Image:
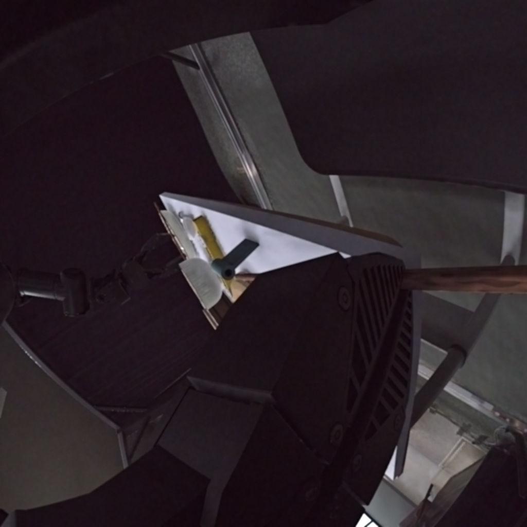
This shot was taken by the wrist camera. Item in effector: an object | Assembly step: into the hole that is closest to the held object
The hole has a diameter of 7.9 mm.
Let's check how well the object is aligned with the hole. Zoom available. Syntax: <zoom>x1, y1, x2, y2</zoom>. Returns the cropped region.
<zoom>170, 210, 270, 310</zoom>
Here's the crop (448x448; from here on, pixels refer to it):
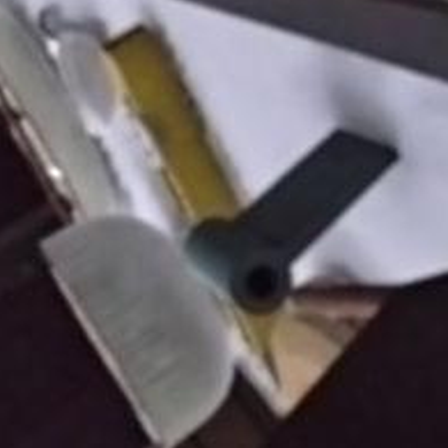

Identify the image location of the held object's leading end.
(300, 297)

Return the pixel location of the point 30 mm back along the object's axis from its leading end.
(373, 299)

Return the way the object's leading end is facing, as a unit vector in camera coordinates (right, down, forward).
[-0.48, 0.03, 0.88]

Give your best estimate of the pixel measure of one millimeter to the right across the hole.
4.5

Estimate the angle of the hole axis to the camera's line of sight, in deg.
25°

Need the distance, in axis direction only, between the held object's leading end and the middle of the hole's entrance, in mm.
30.4 mm

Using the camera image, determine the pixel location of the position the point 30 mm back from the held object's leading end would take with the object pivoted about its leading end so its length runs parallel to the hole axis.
(369, 346)

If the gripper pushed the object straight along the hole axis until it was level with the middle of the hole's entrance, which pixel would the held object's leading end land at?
(245, 258)

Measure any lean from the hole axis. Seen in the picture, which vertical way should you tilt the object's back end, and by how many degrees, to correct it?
Down, 15°

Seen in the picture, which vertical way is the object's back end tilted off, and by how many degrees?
Up, 15°

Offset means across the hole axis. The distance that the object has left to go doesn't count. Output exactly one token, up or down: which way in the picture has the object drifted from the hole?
up

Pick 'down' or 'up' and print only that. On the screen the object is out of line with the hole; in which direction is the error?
up

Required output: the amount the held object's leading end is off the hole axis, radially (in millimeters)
6.7 mm
